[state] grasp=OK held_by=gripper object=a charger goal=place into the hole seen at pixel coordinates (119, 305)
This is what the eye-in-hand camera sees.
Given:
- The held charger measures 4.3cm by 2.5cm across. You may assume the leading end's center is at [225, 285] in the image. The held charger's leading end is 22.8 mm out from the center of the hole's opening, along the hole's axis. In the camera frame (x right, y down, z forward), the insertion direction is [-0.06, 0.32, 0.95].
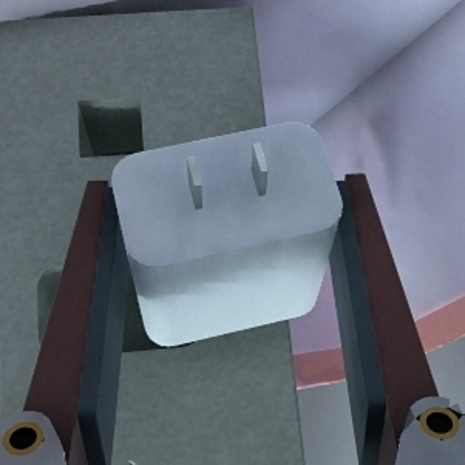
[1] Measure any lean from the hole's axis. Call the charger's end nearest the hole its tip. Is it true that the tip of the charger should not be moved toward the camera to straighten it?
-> Yes
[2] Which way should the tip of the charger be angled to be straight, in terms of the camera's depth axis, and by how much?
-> Away from the camera, 5.1°
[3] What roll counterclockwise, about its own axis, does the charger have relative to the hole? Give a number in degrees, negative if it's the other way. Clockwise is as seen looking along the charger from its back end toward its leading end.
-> 8.6
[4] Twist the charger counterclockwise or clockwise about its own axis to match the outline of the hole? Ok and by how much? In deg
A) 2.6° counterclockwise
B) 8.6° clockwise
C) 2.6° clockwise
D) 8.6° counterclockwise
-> B
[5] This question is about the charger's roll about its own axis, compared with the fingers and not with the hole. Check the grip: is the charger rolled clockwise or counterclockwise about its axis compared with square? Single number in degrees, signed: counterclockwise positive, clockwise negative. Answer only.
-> 12.4
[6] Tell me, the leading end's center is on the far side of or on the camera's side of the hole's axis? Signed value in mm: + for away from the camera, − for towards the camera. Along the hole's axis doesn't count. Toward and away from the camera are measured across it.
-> -6
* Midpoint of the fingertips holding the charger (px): [228, 213]
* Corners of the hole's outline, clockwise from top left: [36, 267], [197, 254], [204, 345], [38, 360]
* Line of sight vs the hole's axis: 16.3°
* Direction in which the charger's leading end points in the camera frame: [-0.05, 0.41, 0.91]
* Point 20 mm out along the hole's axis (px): [111, 284]
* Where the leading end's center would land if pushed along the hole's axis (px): [224, 309]
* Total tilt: 5.1°
